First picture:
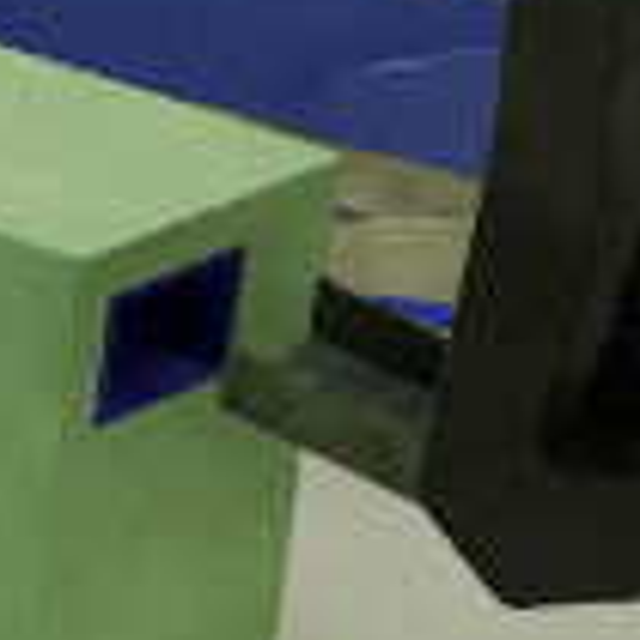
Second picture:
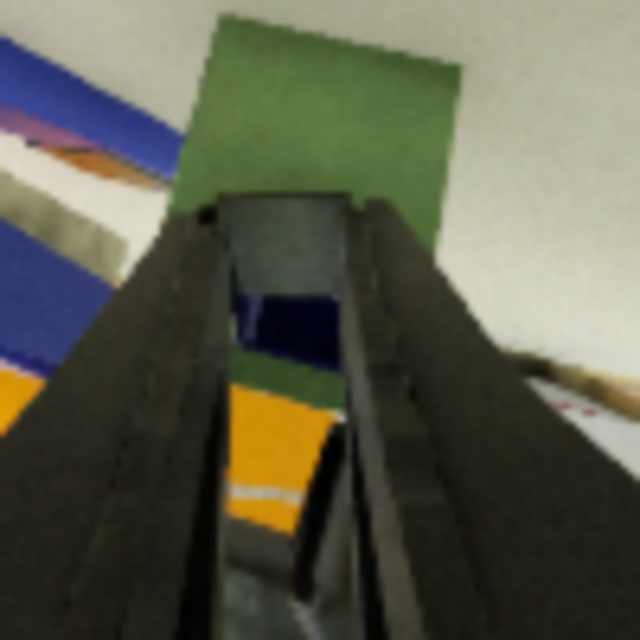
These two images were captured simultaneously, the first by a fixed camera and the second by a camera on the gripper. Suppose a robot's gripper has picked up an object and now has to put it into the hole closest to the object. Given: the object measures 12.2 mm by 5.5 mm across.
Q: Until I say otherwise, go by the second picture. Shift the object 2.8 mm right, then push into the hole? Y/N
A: No. Tilt the object's rear end 9° down in the image, pivoting on its leading end. Twist it 13° clockwise, as seen from its rear end. Then make that move, and guide it straight in.
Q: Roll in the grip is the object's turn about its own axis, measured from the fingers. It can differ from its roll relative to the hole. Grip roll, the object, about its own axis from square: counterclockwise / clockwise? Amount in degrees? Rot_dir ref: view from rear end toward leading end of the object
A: Clockwise, 1°
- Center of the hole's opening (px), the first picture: [169, 335]
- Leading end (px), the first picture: [270, 341]
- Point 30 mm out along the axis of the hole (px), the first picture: [527, 453]
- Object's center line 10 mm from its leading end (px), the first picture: [387, 398]
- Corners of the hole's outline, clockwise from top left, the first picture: [117, 302], [235, 255], [221, 368], [103, 416]
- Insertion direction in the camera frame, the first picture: [-0.83, -0.28, 0.49]
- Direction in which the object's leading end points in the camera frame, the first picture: [-0.82, -0.41, 0.40]
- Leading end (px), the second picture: [288, 316]
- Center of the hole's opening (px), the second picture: [312, 317]
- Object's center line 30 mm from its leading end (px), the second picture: [283, 236]
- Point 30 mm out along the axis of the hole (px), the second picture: [314, 296]
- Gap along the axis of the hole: 6.7 mm
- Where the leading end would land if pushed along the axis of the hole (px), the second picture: [289, 320]
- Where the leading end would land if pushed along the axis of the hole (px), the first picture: [191, 315]
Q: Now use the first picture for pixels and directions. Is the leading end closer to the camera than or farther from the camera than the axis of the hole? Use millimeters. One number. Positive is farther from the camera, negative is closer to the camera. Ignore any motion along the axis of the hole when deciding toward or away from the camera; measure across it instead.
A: 2.1
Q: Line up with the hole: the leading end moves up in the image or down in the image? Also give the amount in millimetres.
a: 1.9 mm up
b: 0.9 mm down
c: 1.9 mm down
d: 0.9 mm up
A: c
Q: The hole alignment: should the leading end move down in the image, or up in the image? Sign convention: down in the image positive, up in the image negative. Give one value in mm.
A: 1.9
